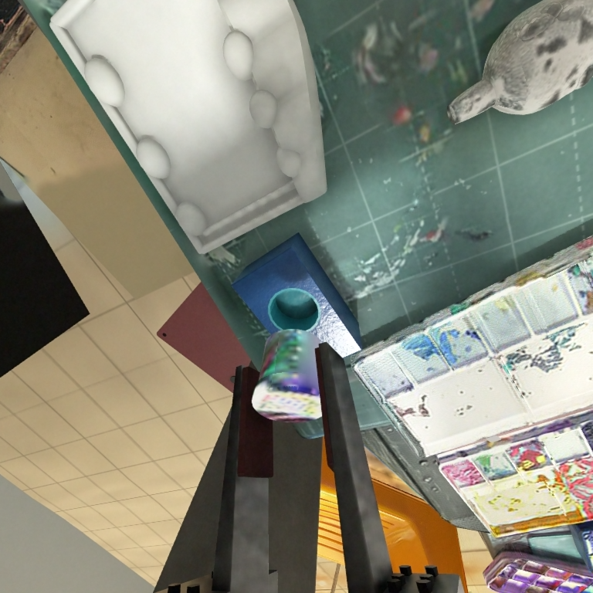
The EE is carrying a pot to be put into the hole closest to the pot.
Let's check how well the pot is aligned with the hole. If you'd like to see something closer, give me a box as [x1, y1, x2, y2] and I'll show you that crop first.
[210, 220, 410, 420]
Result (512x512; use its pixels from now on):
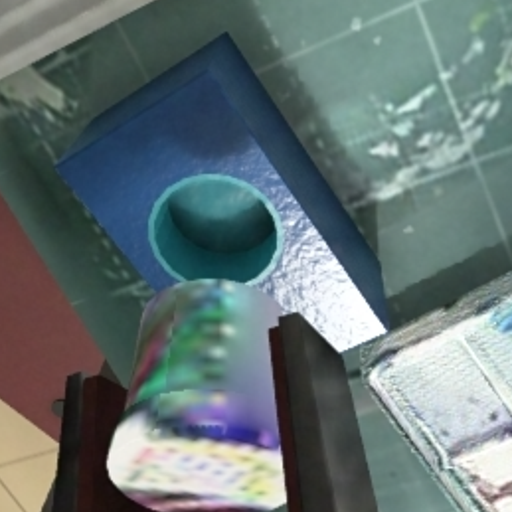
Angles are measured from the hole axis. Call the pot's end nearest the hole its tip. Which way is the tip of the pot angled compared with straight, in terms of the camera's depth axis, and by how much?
Toward the camera, 16°
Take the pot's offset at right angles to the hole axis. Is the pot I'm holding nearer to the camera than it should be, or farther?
It's nearer than it should be.
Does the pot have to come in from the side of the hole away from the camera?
No
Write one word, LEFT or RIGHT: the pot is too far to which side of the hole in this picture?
RIGHT
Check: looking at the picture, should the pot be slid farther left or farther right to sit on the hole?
Farther left
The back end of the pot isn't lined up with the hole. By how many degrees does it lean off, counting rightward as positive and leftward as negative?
+9°
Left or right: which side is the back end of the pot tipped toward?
Right
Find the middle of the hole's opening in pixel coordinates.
(215, 236)
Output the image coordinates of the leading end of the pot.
(213, 324)
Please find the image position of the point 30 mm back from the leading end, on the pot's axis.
(207, 474)
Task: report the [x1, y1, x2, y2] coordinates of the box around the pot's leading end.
[142, 279, 285, 364]
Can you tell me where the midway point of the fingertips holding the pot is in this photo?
(205, 370)
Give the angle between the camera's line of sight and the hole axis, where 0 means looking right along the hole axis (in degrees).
31°
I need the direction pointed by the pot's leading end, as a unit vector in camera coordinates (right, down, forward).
[0.03, -0.70, 0.72]
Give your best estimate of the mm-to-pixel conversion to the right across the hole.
3.9
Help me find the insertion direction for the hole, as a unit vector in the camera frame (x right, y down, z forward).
[0.13, -0.44, 0.89]
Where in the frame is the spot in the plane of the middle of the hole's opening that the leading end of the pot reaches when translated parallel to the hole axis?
(238, 217)
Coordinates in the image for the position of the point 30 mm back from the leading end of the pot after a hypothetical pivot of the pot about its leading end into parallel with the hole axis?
(187, 439)
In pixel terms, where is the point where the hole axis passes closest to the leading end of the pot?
(184, 346)
